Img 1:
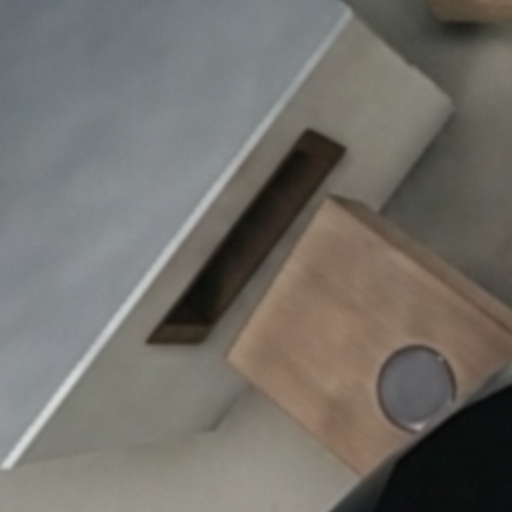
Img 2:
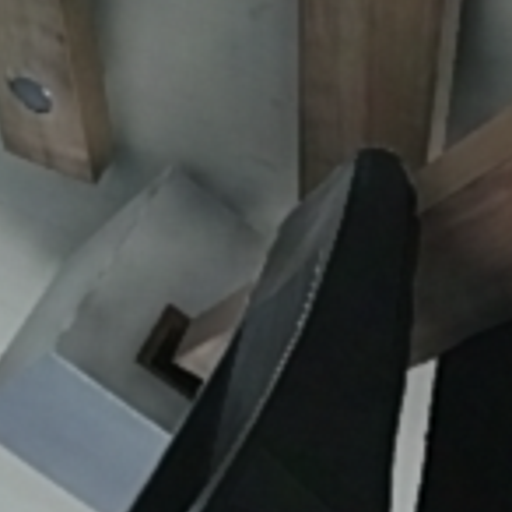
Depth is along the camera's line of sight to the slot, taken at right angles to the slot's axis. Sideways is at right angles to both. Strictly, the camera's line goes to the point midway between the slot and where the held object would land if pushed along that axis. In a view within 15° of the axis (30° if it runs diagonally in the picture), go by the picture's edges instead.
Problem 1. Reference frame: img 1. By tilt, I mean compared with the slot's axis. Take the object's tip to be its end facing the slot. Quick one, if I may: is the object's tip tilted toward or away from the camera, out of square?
Away

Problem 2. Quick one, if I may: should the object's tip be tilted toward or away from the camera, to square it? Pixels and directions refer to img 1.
Toward

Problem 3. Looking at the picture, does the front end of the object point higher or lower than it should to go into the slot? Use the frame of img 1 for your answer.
lower

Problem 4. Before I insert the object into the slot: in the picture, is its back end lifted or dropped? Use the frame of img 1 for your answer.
Lifted

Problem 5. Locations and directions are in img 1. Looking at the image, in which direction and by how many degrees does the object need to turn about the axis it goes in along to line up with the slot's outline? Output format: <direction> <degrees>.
clockwise 5.0
